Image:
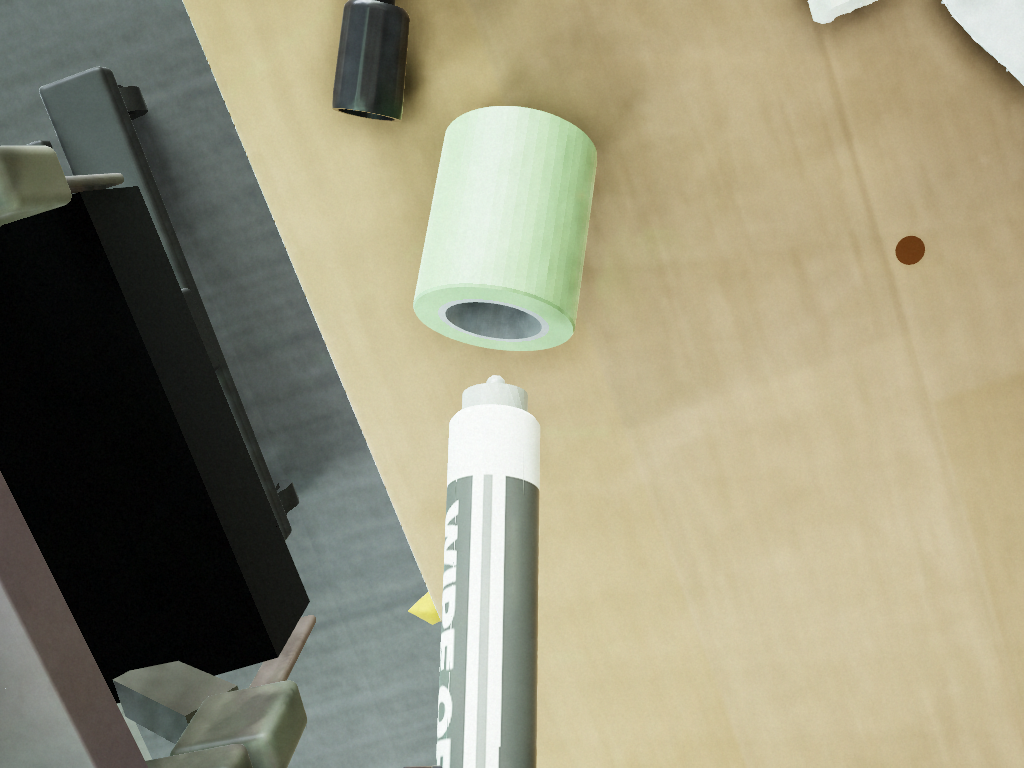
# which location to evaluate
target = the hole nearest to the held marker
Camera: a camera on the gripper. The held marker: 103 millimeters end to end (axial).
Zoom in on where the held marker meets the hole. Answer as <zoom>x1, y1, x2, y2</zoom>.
<zoom>240, 208, 800, 768</zoom>
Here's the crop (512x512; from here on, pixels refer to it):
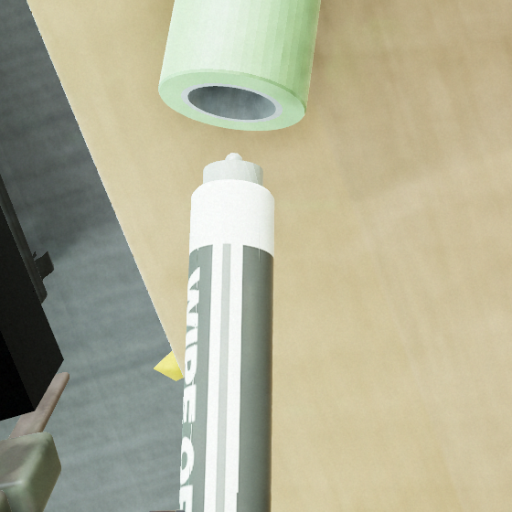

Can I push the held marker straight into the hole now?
No. Swing the held marker's back end 6.7 deg left and 5.5 deg farther from the camera, pivoting on its leading end. Shift the held marker 2.3 mm left and 5.8 mm farther from the camera. Then guide it straight in.
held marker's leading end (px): [234, 153]
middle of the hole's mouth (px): [231, 103]
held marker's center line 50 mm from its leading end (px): [227, 384]
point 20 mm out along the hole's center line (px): [218, 185]
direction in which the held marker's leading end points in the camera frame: [0.02, -0.92, 0.40]
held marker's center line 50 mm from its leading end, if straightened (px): [197, 384]
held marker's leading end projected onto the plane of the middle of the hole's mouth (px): [243, 95]
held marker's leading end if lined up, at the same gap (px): [222, 159]
